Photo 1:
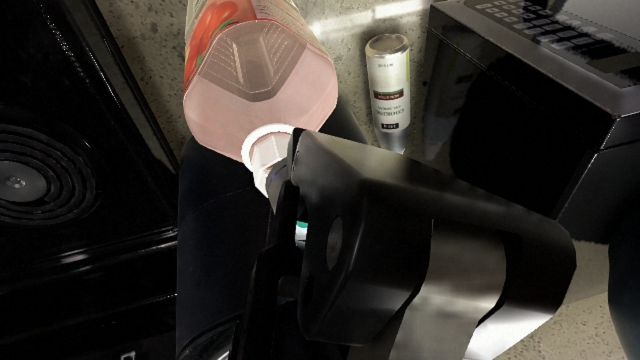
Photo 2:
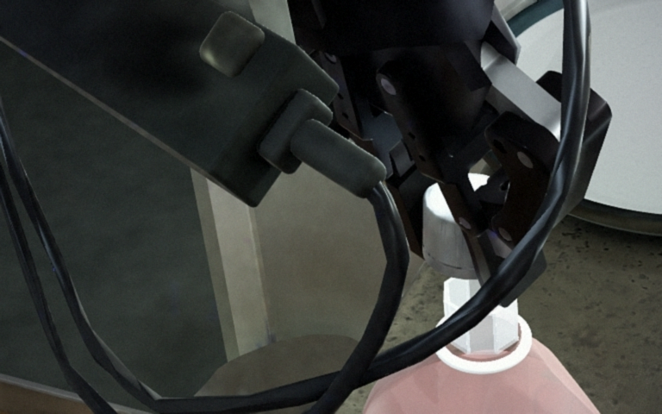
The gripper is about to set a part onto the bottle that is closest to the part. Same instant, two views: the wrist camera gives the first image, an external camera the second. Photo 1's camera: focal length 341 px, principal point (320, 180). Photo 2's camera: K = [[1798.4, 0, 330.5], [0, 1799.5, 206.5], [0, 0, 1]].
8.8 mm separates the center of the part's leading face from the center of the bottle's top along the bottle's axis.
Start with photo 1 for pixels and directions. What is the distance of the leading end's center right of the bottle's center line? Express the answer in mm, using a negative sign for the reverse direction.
7.8

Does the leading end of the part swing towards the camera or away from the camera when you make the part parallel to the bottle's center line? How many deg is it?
away, 2.6°

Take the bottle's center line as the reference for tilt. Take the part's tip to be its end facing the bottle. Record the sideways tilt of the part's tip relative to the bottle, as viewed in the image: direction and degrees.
Left, 5.1°

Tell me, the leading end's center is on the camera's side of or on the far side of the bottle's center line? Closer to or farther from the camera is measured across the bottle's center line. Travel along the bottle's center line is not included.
camera's side

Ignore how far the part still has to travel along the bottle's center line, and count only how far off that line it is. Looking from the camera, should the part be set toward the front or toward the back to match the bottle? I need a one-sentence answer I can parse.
It should be set toward the back.
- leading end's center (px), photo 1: (301, 179)
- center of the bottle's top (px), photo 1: (283, 179)
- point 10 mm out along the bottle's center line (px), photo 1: (287, 194)
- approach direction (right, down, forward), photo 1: [-0.25, -0.66, 0.71]
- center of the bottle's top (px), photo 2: (480, 290)
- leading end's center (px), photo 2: (470, 251)
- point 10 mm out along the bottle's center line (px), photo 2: (478, 266)
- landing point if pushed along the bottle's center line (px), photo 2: (472, 272)
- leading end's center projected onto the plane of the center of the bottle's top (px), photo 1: (297, 166)
